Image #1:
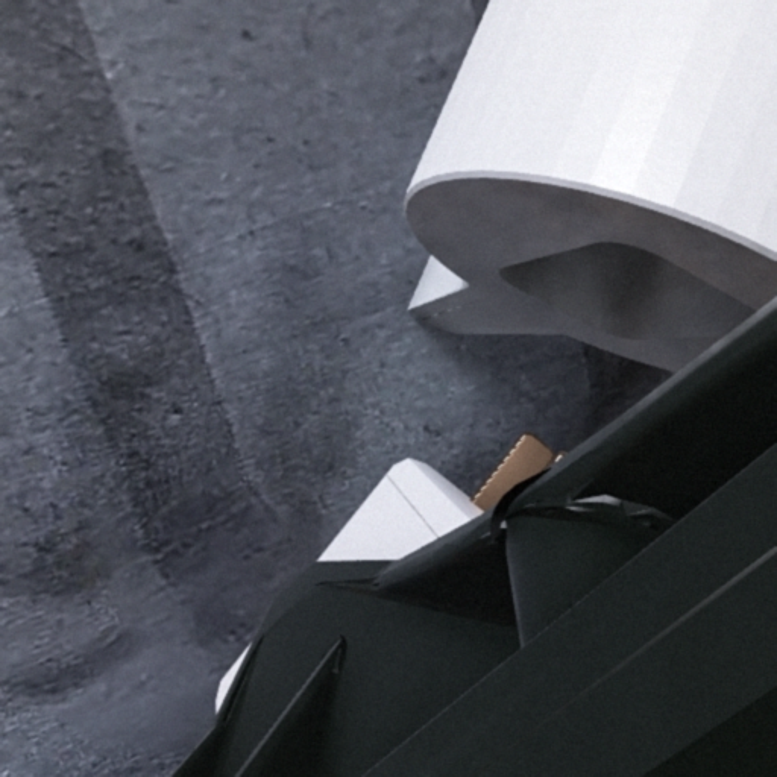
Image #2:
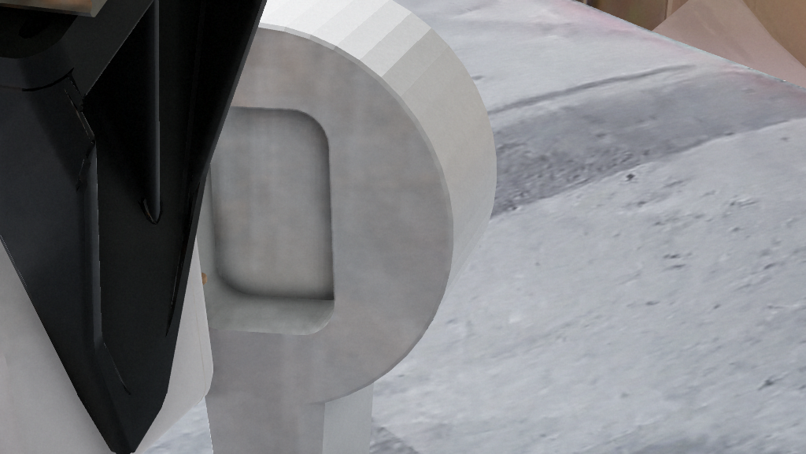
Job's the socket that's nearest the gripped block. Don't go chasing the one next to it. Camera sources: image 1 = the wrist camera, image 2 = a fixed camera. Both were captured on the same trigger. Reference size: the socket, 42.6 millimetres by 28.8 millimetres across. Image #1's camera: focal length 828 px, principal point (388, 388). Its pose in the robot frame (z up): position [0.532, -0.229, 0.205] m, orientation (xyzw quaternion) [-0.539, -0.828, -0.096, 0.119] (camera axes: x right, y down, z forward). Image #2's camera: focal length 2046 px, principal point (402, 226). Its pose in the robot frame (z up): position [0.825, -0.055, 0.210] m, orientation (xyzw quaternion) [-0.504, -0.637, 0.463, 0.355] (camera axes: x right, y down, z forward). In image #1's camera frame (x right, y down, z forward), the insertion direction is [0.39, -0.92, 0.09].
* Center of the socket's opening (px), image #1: (620, 298)
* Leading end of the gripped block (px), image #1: (559, 450)
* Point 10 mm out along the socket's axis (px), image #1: (596, 357)
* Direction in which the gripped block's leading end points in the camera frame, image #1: [0.63, -0.78, 0.01]
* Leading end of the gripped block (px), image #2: (190, 240)
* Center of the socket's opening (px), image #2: (254, 221)
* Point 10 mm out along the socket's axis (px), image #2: (237, 239)
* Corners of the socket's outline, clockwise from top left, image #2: (172, 103), (327, 110), (335, 337), (185, 327)
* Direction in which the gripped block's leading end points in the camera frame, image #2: [0.46, -0.43, 0.78]
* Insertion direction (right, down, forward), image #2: [0.24, -0.31, 0.92]
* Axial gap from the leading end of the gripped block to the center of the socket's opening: 26 mm
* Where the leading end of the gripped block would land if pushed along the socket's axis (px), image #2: (238, 194)
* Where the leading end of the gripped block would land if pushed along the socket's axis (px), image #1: (624, 287)
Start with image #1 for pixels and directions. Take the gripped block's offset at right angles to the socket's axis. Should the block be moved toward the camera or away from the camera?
away from the camera
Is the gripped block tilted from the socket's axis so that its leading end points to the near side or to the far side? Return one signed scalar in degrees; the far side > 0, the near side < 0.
-1
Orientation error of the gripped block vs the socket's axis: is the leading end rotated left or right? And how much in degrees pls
Right, 16 degrees
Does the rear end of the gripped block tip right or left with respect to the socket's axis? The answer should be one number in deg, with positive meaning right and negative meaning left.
-16
